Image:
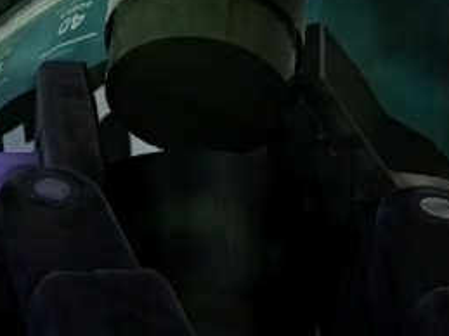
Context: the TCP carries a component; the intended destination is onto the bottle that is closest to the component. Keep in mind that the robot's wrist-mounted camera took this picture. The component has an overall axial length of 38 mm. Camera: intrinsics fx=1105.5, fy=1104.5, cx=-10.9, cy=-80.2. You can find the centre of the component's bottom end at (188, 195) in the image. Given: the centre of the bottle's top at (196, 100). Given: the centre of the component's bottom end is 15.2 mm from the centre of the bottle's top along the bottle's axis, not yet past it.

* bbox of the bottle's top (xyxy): [103, 36, 292, 158]
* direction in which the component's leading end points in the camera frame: [0.05, -0.81, 0.58]
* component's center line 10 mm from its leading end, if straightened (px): (182, 258)
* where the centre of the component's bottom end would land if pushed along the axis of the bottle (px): (196, 110)

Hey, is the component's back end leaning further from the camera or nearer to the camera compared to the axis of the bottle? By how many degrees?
14° further

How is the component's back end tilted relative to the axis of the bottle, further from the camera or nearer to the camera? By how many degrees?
14° further

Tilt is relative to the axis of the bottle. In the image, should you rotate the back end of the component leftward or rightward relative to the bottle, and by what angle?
Leftward, 8°

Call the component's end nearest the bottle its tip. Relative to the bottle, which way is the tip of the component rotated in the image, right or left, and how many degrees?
Left, 8 degrees

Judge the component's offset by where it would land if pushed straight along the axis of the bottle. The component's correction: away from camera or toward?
Toward the camera.

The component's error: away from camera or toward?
Away from the camera.
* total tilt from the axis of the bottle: 16°
